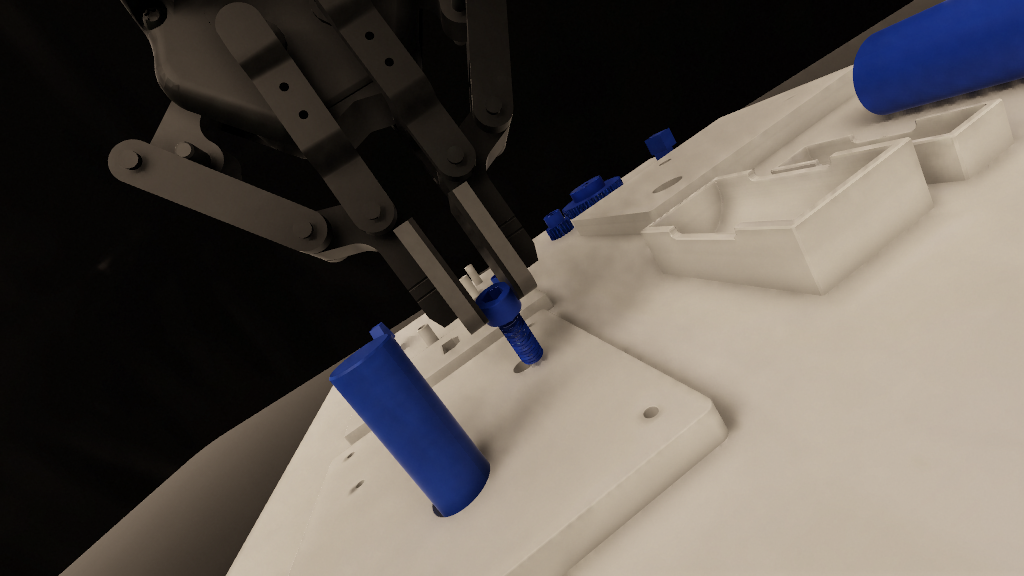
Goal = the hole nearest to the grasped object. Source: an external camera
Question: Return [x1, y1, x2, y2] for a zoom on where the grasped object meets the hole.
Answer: [470, 290, 580, 400]
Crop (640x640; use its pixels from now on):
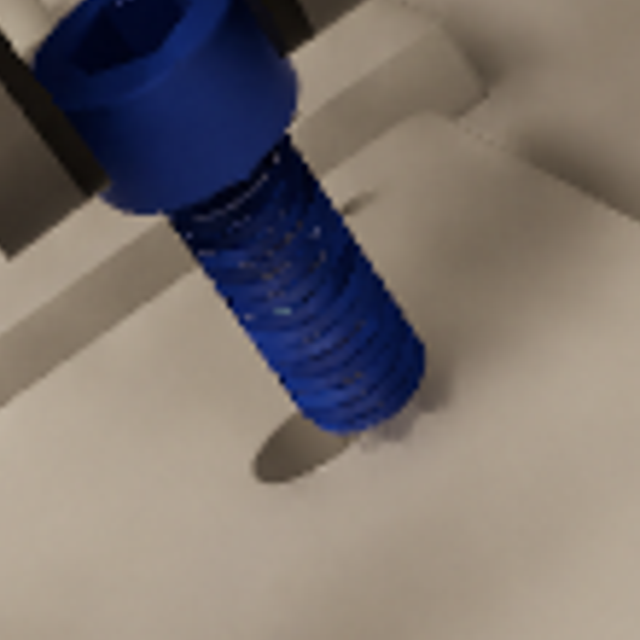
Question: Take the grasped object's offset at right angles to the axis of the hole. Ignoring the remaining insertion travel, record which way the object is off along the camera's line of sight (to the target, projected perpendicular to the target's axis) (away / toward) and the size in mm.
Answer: Toward, 4 mm
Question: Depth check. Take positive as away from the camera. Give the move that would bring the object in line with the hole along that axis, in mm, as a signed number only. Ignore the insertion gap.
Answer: +4
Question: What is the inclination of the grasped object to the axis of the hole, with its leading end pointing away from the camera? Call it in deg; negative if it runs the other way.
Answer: 15
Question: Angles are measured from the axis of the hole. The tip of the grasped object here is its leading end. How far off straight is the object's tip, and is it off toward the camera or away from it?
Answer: 15°, away from the camera
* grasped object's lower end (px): (364, 381)
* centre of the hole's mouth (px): (316, 430)
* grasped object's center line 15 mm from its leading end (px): (244, 202)
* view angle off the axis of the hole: 67°
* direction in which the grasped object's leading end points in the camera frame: [0.47, 0.75, 0.47]
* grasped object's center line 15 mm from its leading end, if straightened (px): (228, 179)
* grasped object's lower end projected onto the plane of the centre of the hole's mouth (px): (386, 413)
